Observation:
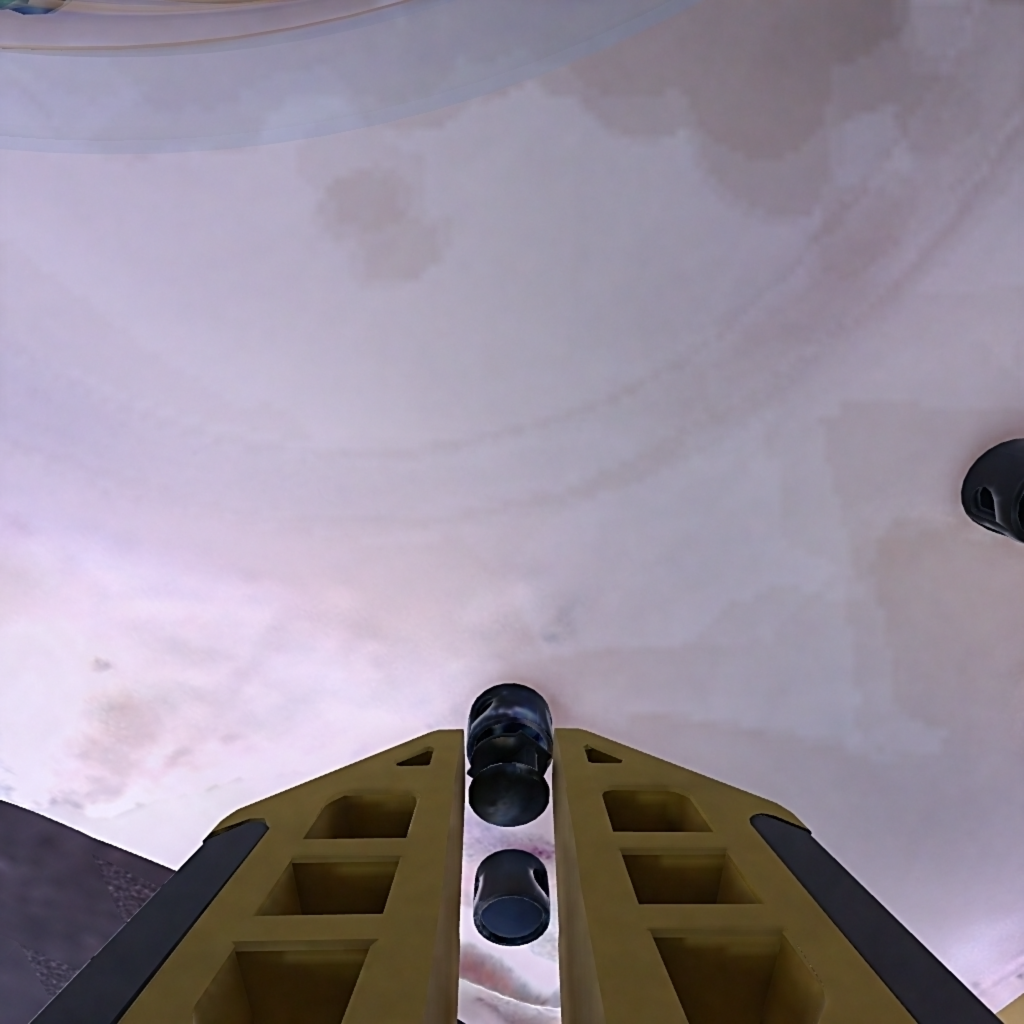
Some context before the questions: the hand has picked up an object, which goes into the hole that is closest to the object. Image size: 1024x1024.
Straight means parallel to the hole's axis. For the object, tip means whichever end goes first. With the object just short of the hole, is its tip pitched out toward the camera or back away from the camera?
Out toward the camera
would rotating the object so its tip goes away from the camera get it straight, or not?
yes
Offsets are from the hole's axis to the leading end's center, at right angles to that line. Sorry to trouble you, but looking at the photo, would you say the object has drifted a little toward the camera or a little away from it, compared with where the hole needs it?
toward
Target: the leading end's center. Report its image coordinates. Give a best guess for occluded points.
(508, 761)
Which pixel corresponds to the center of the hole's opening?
(510, 753)
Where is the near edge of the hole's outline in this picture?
(510, 723)
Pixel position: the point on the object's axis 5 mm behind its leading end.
(508, 785)
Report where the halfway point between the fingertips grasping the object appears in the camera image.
(508, 748)
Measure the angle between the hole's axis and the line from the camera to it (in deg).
42°
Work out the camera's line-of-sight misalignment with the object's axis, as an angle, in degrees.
48°
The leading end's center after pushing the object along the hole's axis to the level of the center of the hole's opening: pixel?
(508, 739)
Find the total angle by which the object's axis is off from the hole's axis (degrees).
5°
